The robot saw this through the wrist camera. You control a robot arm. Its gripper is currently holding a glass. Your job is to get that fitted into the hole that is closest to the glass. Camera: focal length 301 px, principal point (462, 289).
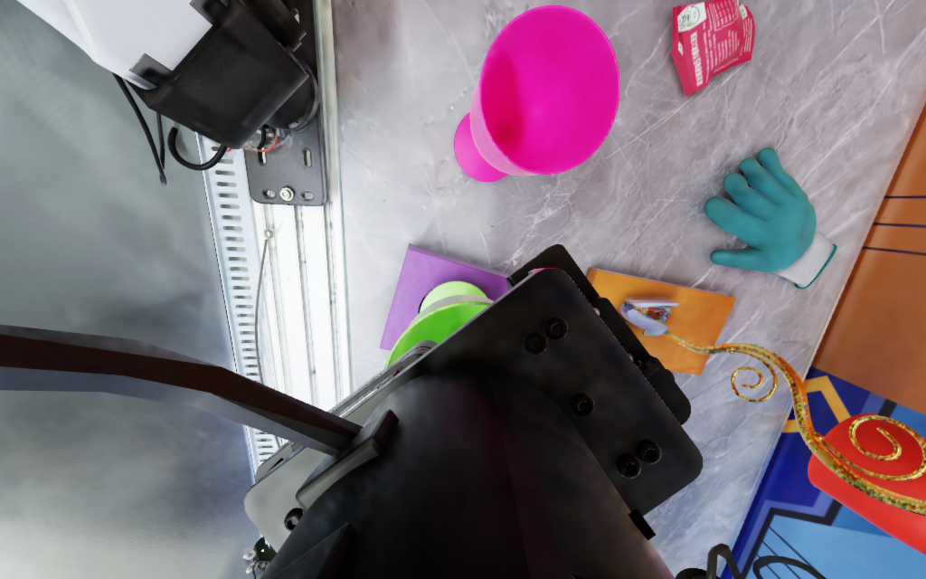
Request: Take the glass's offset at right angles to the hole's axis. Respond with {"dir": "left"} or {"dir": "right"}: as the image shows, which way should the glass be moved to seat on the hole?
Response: {"dir": "left"}
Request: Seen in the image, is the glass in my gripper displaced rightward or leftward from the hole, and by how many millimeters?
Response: Rightward, 3.7 mm
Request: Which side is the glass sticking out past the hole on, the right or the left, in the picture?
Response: right
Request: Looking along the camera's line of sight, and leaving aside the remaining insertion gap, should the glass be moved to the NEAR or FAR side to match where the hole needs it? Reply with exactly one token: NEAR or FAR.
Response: FAR
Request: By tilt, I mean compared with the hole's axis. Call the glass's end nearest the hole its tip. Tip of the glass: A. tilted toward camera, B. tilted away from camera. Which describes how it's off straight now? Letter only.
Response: B
